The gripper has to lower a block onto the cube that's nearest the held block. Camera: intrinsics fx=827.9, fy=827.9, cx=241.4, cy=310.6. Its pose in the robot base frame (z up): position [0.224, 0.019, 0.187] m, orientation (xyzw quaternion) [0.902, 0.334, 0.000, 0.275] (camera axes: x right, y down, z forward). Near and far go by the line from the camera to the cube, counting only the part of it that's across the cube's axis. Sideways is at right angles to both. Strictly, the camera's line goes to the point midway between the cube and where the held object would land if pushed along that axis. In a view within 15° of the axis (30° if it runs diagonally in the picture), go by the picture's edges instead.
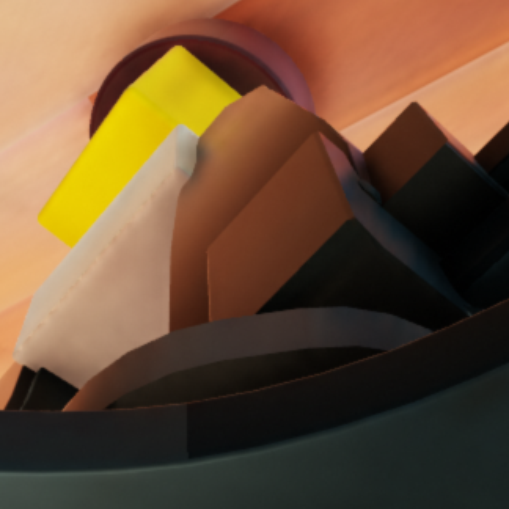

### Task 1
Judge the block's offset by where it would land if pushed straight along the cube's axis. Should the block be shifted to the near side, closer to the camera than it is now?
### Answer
No
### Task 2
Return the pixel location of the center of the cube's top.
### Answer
[152, 216]
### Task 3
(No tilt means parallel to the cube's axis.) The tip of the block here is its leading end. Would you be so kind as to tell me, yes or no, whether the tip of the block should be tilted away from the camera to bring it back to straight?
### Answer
No
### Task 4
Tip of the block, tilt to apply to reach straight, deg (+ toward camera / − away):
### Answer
7°
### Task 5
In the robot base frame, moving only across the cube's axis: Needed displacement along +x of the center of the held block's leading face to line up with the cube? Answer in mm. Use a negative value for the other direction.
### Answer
-8.1
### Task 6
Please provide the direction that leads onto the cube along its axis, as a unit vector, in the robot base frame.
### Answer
[0.00, 0.00, -1.00]
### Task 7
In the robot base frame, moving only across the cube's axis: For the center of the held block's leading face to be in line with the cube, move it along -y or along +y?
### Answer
-y
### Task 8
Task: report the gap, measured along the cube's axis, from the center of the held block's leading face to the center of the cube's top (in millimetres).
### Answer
25.7 mm
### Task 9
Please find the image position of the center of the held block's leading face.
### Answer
[197, 282]
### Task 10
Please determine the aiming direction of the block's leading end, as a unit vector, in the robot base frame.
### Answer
[-0.18, -0.15, -0.97]
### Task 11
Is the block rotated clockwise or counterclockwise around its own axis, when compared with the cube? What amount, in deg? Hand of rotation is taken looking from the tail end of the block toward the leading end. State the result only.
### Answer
clockwise, 3°
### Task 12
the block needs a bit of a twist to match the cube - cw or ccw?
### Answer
ccw
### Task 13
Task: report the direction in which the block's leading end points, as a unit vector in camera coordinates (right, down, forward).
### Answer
[-0.05, -0.50, 0.87]
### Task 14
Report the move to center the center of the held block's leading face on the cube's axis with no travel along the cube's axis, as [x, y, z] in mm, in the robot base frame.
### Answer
[-8.1, -10.8, 0.0]
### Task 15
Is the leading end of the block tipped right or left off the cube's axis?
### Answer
left
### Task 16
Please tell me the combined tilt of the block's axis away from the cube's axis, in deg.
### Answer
13°
